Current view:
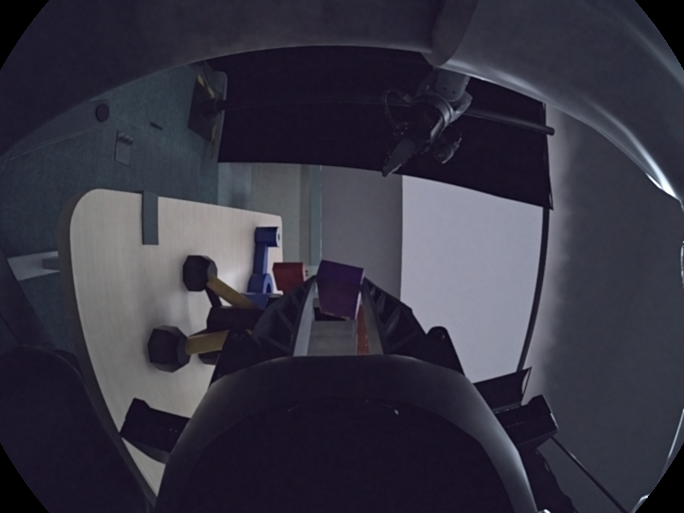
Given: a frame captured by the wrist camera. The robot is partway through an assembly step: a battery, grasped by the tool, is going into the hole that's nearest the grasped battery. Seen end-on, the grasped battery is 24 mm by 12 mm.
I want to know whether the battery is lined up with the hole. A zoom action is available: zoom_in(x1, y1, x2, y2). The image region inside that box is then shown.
zoom_in(270, 240, 410, 380)
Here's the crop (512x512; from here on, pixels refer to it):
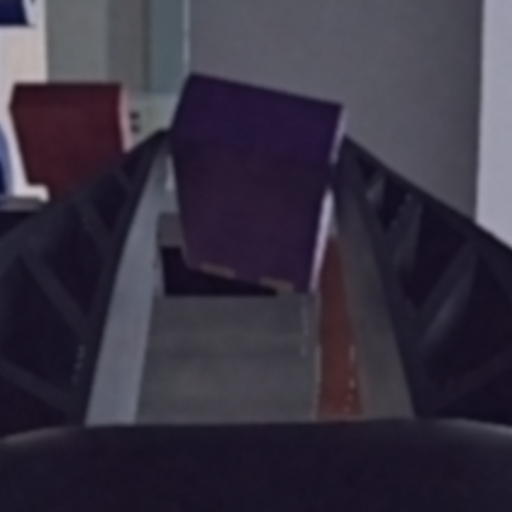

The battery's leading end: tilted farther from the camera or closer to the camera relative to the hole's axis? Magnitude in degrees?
Farther, 12°

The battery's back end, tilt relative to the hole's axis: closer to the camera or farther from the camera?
Closer

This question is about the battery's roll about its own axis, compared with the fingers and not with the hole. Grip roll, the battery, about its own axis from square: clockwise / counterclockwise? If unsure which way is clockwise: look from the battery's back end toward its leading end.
Clockwise

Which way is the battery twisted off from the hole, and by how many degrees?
Clockwise, 15°

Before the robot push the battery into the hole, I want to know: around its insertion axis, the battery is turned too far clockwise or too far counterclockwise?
Too far clockwise

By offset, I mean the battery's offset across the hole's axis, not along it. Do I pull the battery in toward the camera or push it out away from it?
Push it out away from the camera, 11.7 mm.

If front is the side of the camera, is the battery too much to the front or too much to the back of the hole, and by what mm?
Too much to the front, 11.7 mm.
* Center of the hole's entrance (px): [216, 270]
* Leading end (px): [254, 254]
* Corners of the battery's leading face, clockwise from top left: [201, 212], [325, 240], [311, 298], [183, 268]
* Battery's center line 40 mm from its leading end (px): [256, 148]
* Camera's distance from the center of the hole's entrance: 20.7 cm
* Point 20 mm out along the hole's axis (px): [214, 212]
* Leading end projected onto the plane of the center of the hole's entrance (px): [253, 317]
